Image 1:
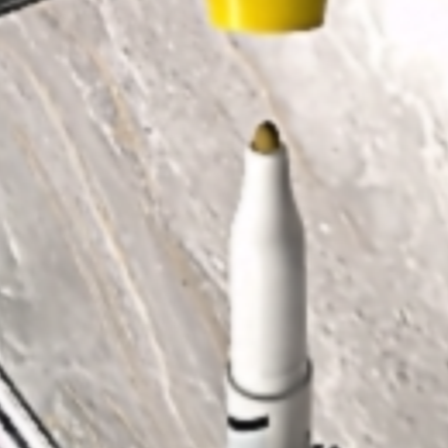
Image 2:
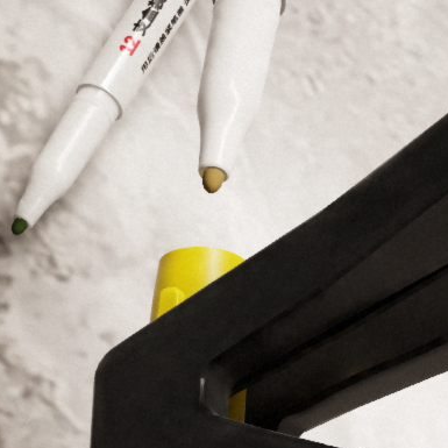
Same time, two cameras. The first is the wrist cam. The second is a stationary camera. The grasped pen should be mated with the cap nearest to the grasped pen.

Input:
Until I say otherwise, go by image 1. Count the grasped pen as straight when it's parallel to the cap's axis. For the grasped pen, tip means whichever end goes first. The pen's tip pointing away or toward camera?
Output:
toward
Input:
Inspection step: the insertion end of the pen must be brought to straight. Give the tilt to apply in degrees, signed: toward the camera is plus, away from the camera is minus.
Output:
-12°
